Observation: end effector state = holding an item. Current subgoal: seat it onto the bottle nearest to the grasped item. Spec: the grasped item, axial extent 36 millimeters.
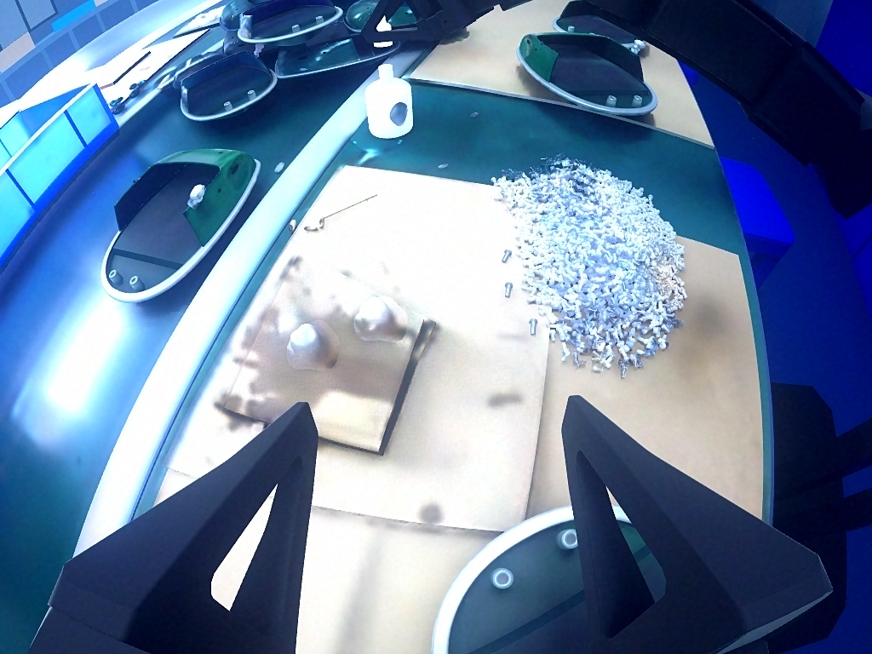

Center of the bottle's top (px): (385, 66)
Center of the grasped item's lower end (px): (383, 44)
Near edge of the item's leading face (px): (383, 46)
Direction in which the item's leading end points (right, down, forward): [0.02, 0.59, 0.81]
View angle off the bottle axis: 68°
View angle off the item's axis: 75°
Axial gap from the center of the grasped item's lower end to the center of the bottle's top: 22.4 mm
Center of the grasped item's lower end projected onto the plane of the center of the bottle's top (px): (385, 65)
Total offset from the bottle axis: 2.4 mm
